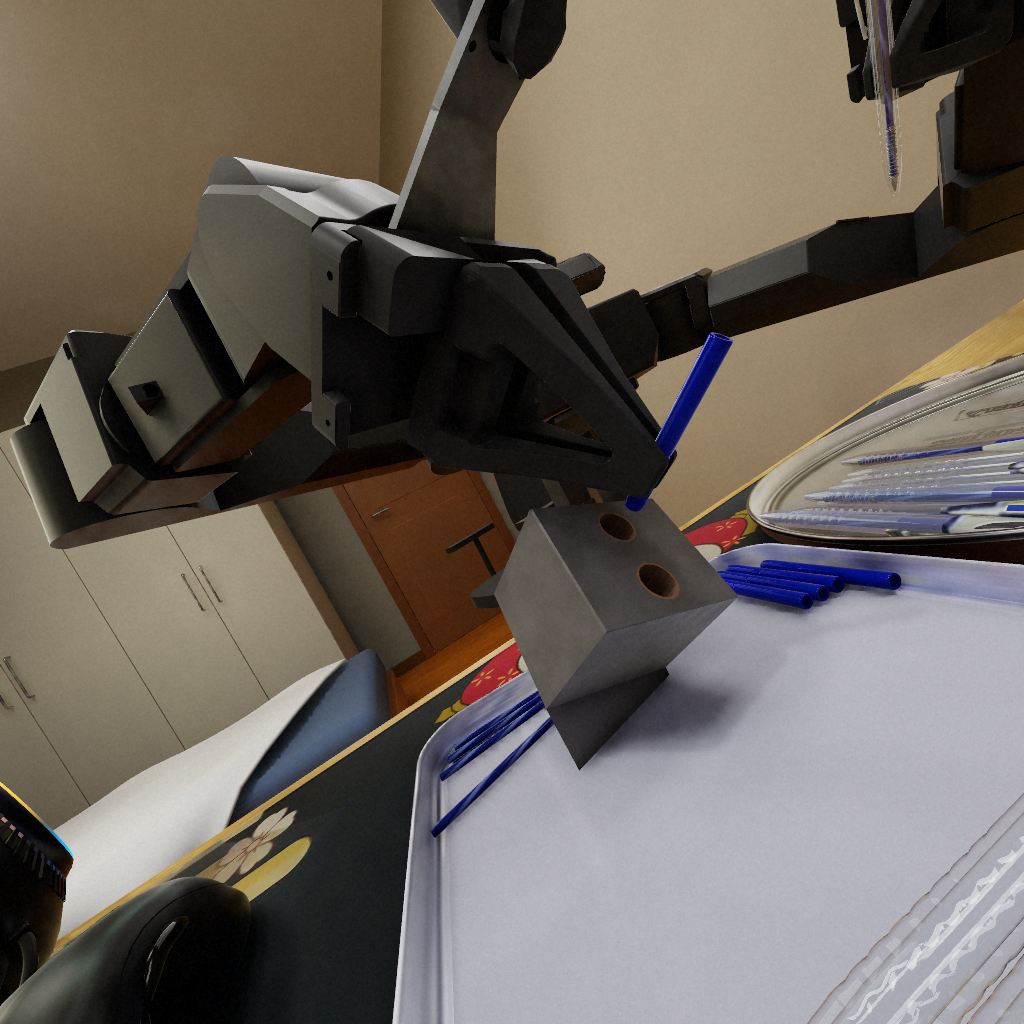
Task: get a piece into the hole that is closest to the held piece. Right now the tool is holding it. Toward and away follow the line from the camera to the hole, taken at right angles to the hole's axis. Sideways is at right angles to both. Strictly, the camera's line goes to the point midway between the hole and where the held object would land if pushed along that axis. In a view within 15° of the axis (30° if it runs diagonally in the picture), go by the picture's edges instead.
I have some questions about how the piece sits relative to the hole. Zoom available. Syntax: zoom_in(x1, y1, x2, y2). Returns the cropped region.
zoom_in(560, 440, 700, 580)
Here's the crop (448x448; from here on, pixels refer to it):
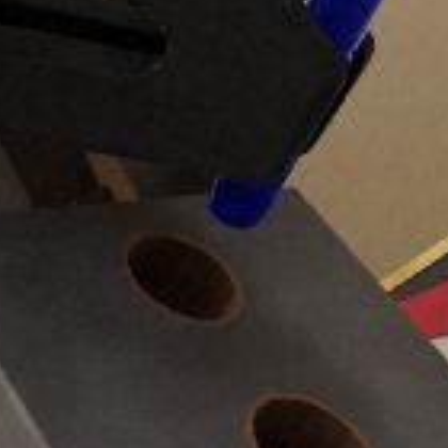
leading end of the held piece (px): [230, 216]
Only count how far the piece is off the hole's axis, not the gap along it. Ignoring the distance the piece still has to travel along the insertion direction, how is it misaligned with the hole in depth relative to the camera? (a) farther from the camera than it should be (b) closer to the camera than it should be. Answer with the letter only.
a
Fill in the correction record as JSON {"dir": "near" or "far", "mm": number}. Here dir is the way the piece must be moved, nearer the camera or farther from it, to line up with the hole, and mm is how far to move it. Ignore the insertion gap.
{"dir": "near", "mm": 4.4}
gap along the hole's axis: 6.6 mm
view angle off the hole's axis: 55°
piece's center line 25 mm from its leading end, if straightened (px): [355, 17]
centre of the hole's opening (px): [182, 276]
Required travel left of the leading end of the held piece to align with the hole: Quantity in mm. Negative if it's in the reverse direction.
+0.9
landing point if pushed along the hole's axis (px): [202, 261]
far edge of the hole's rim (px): [200, 249]
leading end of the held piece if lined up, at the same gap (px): [210, 231]
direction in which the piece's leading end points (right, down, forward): [-0.23, 0.76, 0.61]
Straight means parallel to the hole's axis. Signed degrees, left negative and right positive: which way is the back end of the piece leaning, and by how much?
-4°
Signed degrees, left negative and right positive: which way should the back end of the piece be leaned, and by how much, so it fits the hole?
+4°
